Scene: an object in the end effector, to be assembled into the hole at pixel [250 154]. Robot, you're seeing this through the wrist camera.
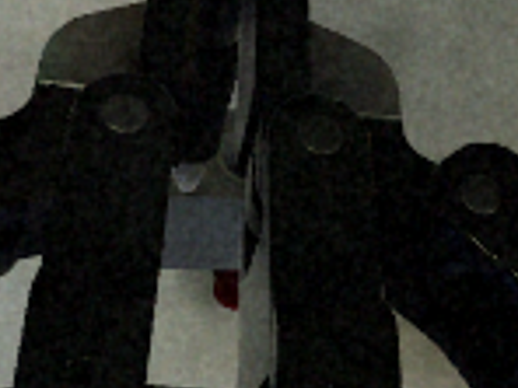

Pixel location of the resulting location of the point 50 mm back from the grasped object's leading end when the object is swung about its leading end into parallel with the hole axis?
(208, 49)
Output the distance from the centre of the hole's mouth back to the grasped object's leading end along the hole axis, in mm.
5.2 mm
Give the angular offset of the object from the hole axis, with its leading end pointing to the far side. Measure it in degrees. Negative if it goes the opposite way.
1
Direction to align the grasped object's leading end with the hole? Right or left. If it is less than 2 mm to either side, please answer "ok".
Right
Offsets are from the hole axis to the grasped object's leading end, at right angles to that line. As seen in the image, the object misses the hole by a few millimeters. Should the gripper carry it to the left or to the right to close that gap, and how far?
To the right, 13.1 mm
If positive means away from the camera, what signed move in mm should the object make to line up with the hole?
+14.8 mm
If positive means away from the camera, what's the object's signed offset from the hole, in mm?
-14.8 mm
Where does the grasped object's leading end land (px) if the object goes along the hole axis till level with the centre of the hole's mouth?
(184, 195)
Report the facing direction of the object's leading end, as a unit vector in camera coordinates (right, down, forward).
[-0.15, 0.60, 0.78]
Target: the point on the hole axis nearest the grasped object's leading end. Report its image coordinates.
(253, 143)
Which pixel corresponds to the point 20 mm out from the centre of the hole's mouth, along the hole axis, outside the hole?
(263, 108)
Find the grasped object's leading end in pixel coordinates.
(186, 184)
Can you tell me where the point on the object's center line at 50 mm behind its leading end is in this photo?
(207, 52)
